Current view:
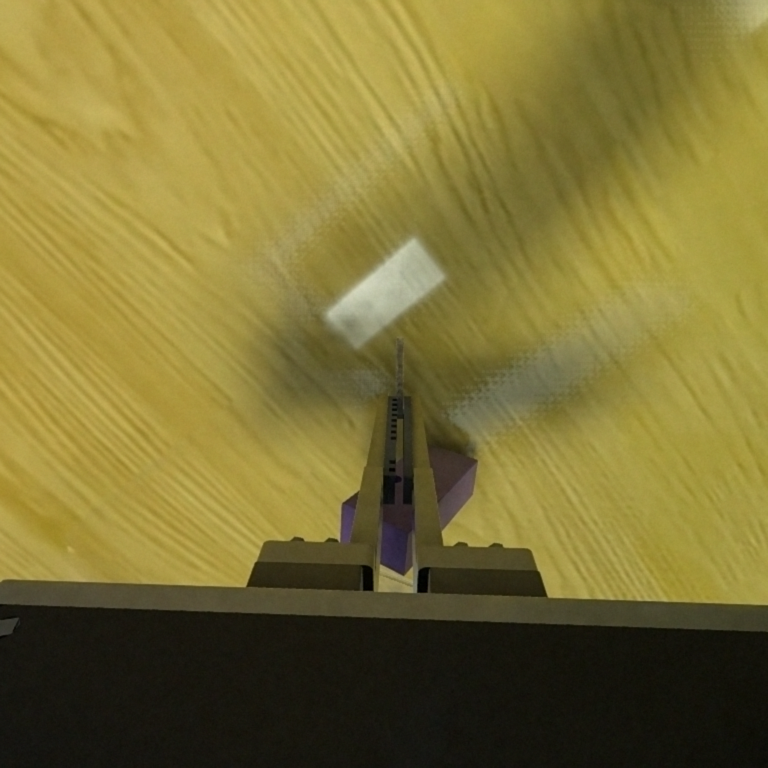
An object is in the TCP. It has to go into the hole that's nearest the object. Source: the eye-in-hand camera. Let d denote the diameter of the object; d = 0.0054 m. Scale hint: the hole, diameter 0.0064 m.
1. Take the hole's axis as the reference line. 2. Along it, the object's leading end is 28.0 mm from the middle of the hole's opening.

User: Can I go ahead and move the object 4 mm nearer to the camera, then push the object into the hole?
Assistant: No. Swing the object's tail end 3.7° to the right and 6.5° further from the camera, pivoting on its leading end. Then make that move, and slide it straight in.
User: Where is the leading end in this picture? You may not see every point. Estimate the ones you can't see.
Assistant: (399, 417)
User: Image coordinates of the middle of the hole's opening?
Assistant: (394, 478)
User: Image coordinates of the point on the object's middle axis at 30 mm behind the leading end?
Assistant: (399, 351)
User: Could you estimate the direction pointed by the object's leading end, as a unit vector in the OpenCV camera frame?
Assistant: [0.01, 0.90, 0.43]
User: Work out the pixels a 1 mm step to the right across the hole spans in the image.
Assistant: 2.3
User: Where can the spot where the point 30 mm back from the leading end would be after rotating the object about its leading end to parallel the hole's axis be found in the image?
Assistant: (404, 349)
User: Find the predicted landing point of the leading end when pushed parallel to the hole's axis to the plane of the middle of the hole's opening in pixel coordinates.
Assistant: (394, 474)
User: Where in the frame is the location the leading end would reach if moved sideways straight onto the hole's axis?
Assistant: (399, 420)
